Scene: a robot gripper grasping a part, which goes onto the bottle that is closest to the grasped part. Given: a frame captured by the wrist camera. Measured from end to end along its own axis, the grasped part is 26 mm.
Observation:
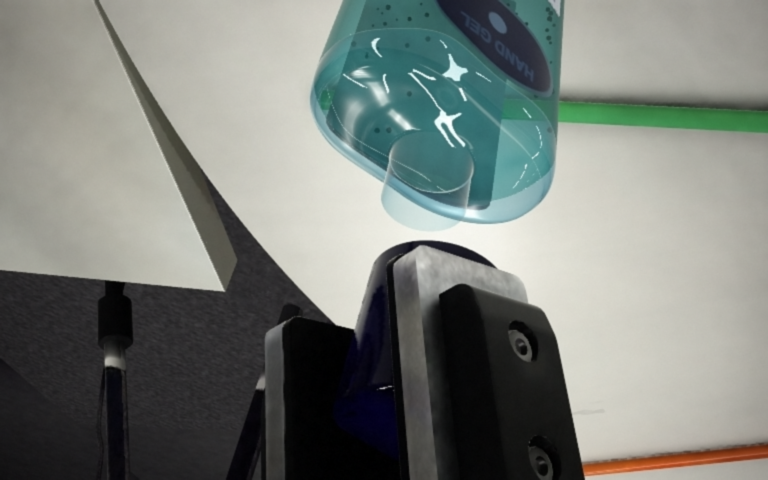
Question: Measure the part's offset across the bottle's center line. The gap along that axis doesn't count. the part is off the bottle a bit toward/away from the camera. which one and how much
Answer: away, 2.2 mm

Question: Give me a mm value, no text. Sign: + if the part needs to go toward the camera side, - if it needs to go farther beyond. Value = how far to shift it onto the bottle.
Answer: 2.2

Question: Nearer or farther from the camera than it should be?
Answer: farther

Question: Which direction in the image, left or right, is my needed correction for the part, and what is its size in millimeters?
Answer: Left, 4.8 mm

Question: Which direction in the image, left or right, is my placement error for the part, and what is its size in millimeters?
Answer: Right, 4.8 mm

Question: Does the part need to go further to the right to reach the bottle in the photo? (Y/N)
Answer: N
